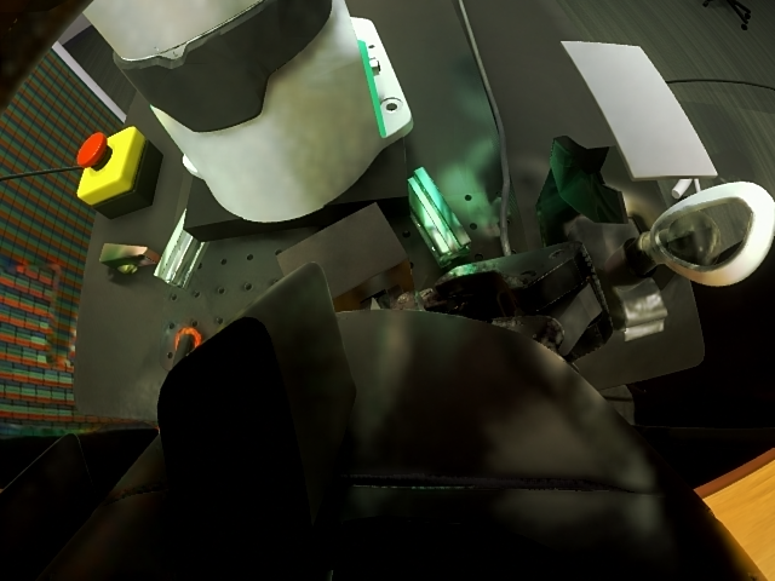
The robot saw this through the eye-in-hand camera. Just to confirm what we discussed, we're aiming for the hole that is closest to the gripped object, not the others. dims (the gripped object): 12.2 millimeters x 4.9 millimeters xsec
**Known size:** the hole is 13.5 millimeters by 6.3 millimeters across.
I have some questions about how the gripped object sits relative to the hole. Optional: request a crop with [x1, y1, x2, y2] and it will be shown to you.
[300, 200, 430, 330]
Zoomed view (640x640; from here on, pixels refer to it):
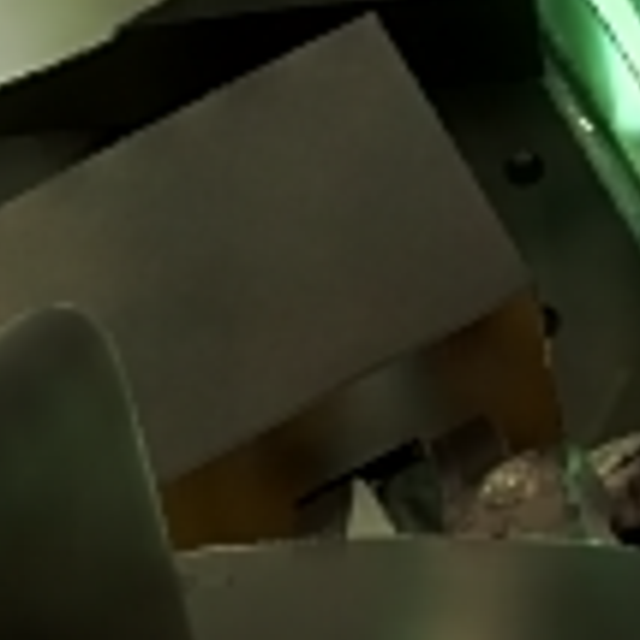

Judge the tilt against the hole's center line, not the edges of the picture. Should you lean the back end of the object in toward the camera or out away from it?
toward

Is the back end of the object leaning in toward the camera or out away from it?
away

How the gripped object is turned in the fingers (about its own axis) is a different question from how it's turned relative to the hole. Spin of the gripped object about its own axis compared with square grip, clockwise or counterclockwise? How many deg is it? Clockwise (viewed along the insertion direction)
Clockwise, 7°

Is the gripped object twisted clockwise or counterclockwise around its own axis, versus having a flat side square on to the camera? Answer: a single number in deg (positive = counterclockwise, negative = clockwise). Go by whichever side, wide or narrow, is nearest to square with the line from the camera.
0

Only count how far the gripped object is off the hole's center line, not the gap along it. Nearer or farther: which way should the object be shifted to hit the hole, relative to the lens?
Farther

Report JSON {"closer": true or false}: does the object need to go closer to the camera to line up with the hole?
{"closer": false}

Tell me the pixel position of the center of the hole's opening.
(358,478)

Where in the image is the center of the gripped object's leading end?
(409,467)

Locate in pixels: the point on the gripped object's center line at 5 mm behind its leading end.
(432,509)

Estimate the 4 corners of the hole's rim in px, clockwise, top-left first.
(295,501), (412,439), (420,457), (307,517)

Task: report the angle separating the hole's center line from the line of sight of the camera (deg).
71°

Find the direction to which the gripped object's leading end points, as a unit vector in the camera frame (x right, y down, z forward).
[-0.46, -0.85, 0.24]

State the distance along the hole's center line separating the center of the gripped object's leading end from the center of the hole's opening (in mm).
3 mm

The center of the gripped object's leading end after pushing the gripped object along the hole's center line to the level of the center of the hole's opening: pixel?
(398,447)
